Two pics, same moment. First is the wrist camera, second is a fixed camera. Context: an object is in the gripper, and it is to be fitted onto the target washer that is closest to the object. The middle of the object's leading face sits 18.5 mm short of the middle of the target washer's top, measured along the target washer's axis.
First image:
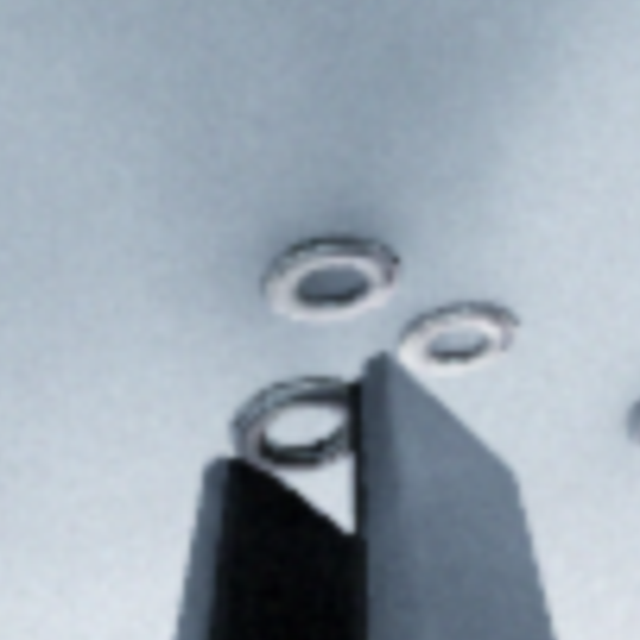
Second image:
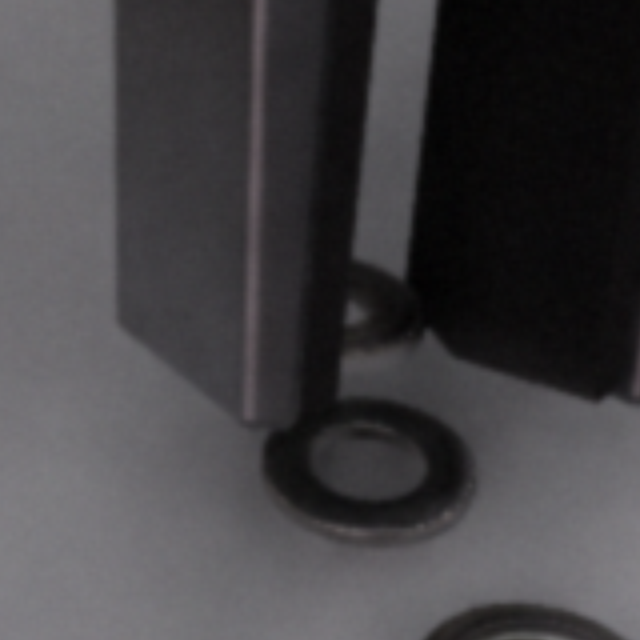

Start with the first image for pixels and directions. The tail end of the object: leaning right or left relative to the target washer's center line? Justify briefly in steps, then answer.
Leading end at (302, 421)
10 mm back along its center line: (313, 482)
If it were straight, that would be at (311, 489)
The difference has a component of 3.9 px right
At about 7.71 px/mm, that's 3.9 / 7.71 = 0.5 mm
Its tail end leans asin(0.5 / 10) = 3° that way, so its leading end points left
Answer: Right

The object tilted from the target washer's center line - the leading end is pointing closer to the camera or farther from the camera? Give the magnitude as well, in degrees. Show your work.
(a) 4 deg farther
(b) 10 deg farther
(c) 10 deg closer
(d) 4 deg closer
If it were straight, the object would be seen about 64° from end-on
It's seen about 54° from end-on
Its tail end leans 64 - 54 = 10° closer to the camera, so its leading end points farther from the camera
Answer: b

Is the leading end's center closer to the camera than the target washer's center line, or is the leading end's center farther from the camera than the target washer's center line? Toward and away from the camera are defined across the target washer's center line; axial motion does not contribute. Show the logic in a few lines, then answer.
The first image: leading end at (302, 421), target washer at (332, 286)
The second image: leading end at (305, 315), target washer at (367, 461)
Let g be the gap along the axis, d the offset away from the first image's camera, and s the offset to the right in the first image
s ≈ -6.8 mm
In the first image it looks 17.5 mm out along the axis: 0.84 g + 0.54 d + 0.01 s = 17.5
In the second image it looks 11.7 mm out along the axis: 0.74 g - 0.66 d - 0.07 s = 11.7
Solving: g = 18.5 mm, d = 3.7 mm
Answer: Farther
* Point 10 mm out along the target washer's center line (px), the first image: (342, 347)
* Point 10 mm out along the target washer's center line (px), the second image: (382, 380)
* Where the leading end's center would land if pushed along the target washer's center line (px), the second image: (285, 469)
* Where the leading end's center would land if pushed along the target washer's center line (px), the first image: (287, 307)
